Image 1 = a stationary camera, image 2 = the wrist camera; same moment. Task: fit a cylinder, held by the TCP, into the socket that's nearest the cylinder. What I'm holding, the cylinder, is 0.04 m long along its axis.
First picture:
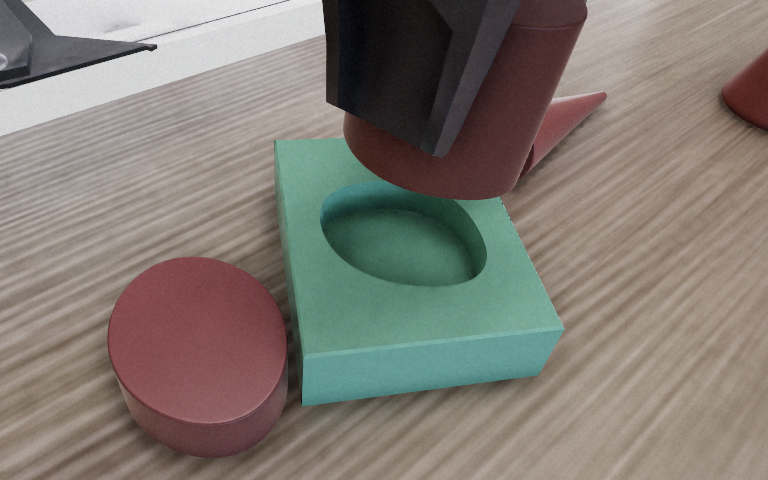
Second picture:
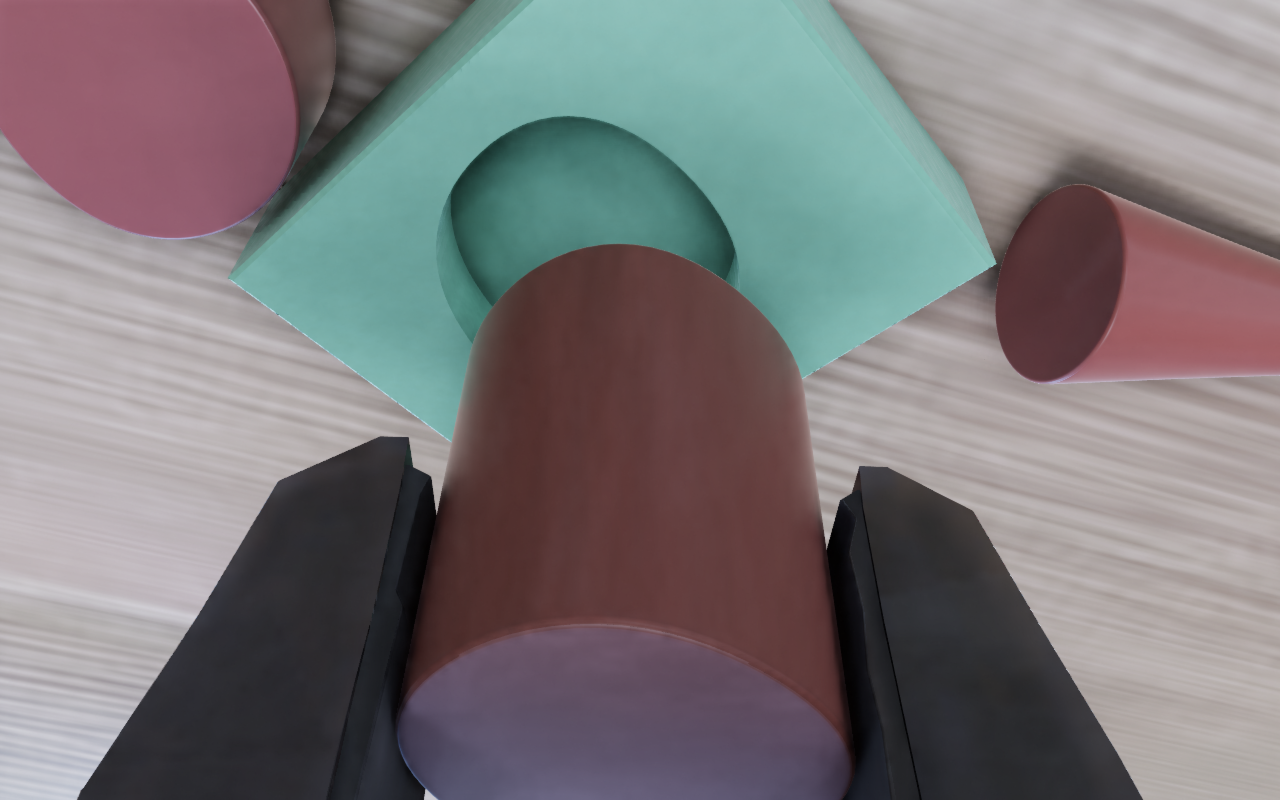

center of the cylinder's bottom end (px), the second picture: [631, 398]
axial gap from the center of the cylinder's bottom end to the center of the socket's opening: 20.6 mm
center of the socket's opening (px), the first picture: [402, 229]
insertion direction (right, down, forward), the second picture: [0.03, -0.67, 0.74]
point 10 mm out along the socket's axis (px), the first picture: [408, 199]
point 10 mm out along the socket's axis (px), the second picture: [577, 333]
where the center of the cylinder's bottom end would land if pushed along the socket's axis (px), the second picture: [638, 282]
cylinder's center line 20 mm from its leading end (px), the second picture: [622, 558]
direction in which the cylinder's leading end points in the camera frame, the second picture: [0.04, -0.71, 0.70]

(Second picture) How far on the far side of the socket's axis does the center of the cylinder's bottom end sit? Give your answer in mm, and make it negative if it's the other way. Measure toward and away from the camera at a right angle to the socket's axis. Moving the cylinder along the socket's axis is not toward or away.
-0.6
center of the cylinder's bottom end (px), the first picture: [427, 149]
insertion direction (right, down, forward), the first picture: [-0.12, 0.69, 0.72]
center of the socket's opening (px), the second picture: [583, 281]
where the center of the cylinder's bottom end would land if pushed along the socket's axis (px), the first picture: [414, 215]

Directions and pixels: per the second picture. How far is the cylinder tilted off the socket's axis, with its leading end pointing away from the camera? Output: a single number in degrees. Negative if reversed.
-4

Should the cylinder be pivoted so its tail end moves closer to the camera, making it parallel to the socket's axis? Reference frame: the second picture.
yes
